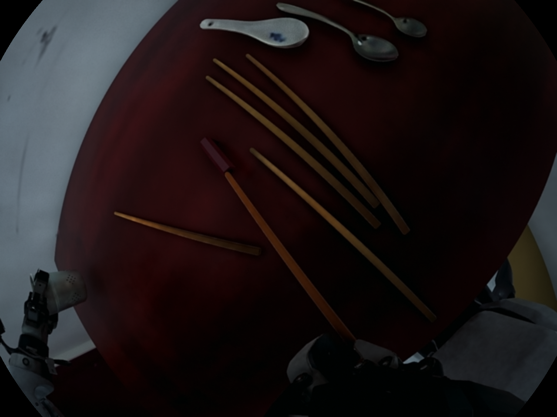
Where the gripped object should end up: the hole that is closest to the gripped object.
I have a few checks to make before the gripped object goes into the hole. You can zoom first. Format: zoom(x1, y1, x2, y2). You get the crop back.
zoom(190, 130, 290, 230)
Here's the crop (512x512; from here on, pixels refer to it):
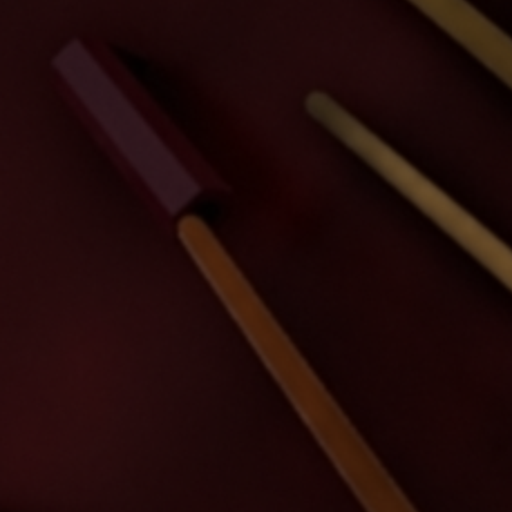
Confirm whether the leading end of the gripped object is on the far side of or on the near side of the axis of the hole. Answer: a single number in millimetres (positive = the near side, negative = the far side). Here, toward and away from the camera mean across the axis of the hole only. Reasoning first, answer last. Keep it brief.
Leading end at [186, 222], hole at [202, 216]
Gap along the axis ≈ 2.1 mm
Pushed straight in, it lands at [180, 214]
Its miss has a component of 15.8 px to the near side
Scale that way ≈ 3.71 px/mm
Offset = 15.8 / 3.71 = 4.3 mm
So: 4.3
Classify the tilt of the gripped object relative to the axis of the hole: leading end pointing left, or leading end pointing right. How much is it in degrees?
right, 3°
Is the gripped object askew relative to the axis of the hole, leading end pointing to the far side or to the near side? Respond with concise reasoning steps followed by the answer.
Leading end at [186, 222]
50 mm back along its center line: [356, 463]
If it were straight, that would be at [368, 446]
The difference has a component of 6.8 px to the far side
At about 2.74 px/mm, that's 6.8 / 2.74 = 2.5 mm
Its back end leans asin(2.5 / 50) = 3° that way, so its leading end points to the near side
So: near side
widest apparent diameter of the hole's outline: 39 px
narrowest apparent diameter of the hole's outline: 23 px
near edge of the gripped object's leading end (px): [181, 216]
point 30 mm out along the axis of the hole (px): [303, 338]
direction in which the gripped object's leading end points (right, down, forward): [-0.58, -0.75, 0.32]
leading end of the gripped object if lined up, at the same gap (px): [209, 224]
